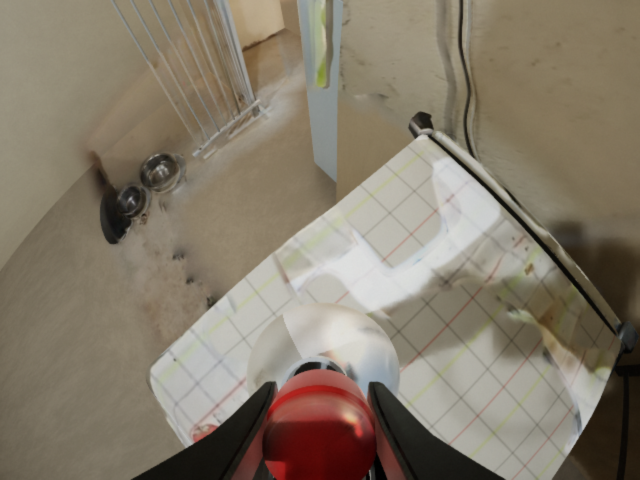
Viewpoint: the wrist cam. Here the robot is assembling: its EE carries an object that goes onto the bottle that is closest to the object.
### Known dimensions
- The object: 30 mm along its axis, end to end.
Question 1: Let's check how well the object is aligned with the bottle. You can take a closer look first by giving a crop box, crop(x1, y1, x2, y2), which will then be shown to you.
crop(270, 320, 420, 470)
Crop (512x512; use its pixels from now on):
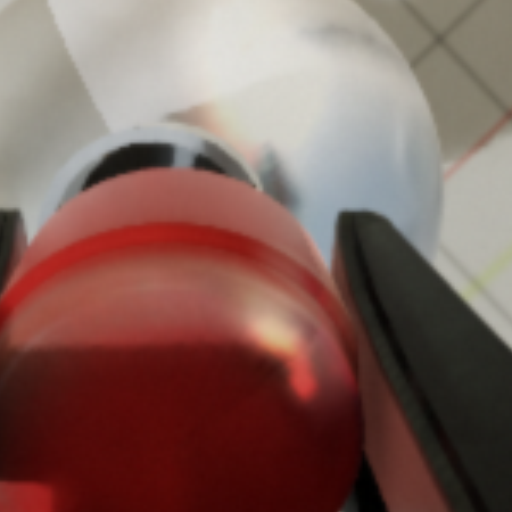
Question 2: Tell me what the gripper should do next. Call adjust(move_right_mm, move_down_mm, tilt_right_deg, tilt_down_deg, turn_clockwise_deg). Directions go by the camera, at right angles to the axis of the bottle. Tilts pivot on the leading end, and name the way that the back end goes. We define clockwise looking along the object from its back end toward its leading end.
adjust(-2.5, -5.9, -3, -7, 0)
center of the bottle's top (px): [152, 239]
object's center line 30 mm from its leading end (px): [168, 457]
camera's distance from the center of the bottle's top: 10.9 cm
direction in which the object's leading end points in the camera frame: [0.01, 0.20, 0.98]
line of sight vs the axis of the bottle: 9.0°
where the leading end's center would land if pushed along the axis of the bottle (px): [179, 297]
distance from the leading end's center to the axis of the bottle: 6.4 mm
